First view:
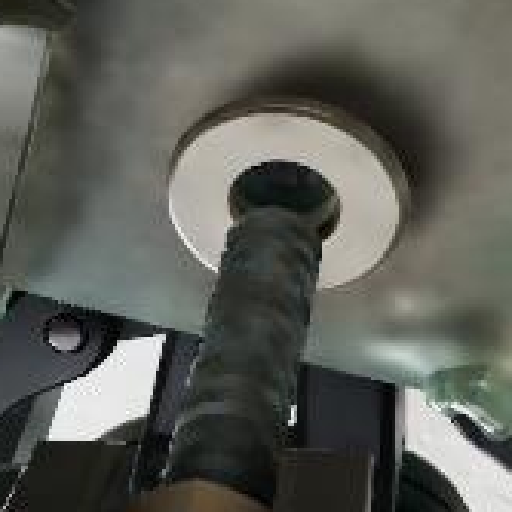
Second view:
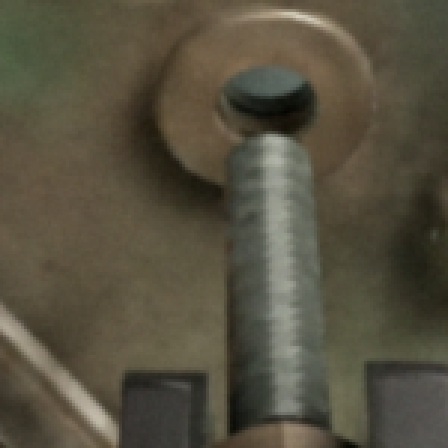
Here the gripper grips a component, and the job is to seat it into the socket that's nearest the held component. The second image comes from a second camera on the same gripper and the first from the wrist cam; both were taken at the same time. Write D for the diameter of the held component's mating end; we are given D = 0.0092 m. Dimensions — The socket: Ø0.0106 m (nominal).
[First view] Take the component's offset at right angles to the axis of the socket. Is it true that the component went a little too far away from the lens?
No

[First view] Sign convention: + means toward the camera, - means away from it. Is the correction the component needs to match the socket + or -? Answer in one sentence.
The correction is -.

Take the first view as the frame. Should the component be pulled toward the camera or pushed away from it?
pushed

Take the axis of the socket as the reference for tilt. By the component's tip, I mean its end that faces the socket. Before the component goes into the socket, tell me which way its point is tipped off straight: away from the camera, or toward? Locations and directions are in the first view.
Away

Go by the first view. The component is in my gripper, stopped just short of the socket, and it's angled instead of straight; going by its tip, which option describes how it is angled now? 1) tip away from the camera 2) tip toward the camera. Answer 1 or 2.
1
